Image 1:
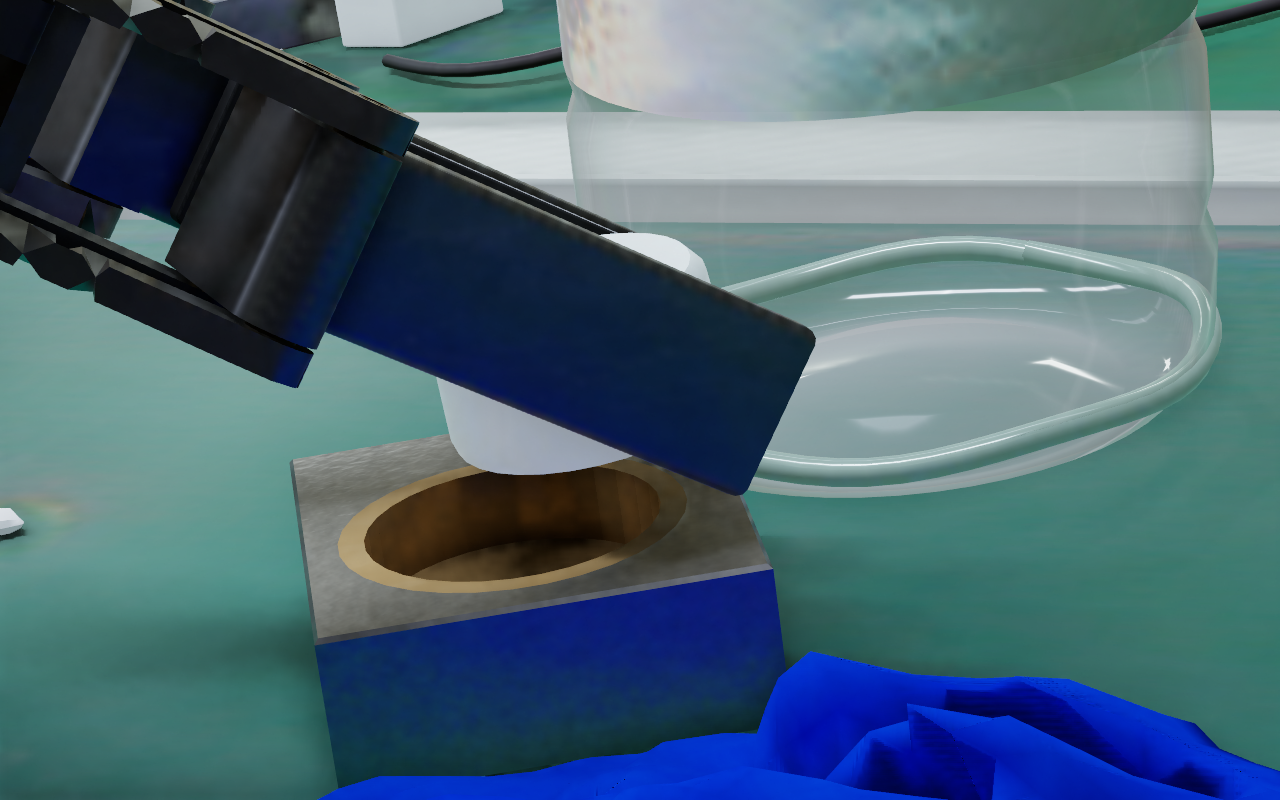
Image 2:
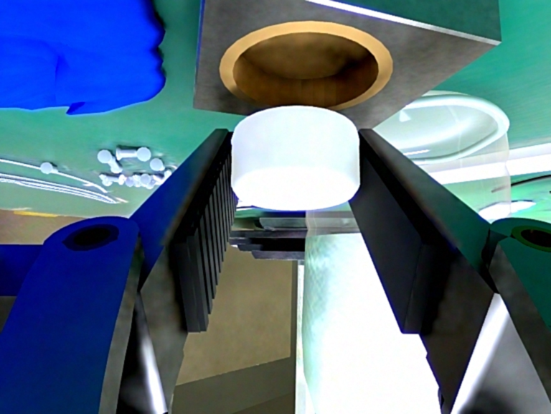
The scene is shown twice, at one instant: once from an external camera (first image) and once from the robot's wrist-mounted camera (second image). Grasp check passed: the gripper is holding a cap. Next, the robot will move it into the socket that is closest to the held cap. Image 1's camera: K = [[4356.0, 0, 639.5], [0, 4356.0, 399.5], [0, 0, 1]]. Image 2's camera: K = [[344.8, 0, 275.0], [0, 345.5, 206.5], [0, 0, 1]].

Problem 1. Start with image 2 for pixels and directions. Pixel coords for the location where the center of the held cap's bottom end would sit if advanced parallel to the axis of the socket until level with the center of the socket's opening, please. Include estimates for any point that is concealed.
(295, 100)
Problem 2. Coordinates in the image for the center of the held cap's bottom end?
(294, 138)
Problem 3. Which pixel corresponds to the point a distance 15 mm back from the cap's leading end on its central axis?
(294, 188)
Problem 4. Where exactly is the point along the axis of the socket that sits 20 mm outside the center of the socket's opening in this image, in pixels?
(303, 153)
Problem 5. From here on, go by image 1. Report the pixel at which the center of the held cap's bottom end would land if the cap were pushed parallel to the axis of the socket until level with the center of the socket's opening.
(607, 500)
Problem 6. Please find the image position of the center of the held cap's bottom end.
(594, 412)
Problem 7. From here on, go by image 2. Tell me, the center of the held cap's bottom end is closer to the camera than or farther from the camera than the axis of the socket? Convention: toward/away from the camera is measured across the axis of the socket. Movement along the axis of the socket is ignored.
farther
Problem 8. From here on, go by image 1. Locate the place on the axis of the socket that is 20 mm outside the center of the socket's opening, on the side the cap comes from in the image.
(489, 369)
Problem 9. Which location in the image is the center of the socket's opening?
(512, 521)
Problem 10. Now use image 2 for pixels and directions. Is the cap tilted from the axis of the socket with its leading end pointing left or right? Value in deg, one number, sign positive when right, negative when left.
-1
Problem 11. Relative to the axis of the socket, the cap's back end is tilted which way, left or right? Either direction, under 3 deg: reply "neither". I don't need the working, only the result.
neither
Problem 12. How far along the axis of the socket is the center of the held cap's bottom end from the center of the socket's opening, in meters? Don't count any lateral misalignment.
0.0118 m
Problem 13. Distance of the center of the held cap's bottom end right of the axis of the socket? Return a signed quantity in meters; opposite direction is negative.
-0.0024
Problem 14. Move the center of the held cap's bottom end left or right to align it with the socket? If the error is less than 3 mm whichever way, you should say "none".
none
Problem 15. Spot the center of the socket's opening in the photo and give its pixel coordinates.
(304, 78)
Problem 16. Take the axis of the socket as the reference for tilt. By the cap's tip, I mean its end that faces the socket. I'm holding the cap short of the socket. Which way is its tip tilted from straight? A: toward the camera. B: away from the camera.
B
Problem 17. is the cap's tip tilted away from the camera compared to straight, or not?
yes
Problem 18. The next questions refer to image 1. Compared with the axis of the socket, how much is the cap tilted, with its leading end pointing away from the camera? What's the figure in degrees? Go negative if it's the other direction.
+1
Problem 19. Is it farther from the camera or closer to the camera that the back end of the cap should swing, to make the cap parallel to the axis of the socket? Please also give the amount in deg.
farther, 1 deg
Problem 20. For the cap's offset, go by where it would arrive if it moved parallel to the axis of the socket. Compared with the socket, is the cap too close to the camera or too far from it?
Too far
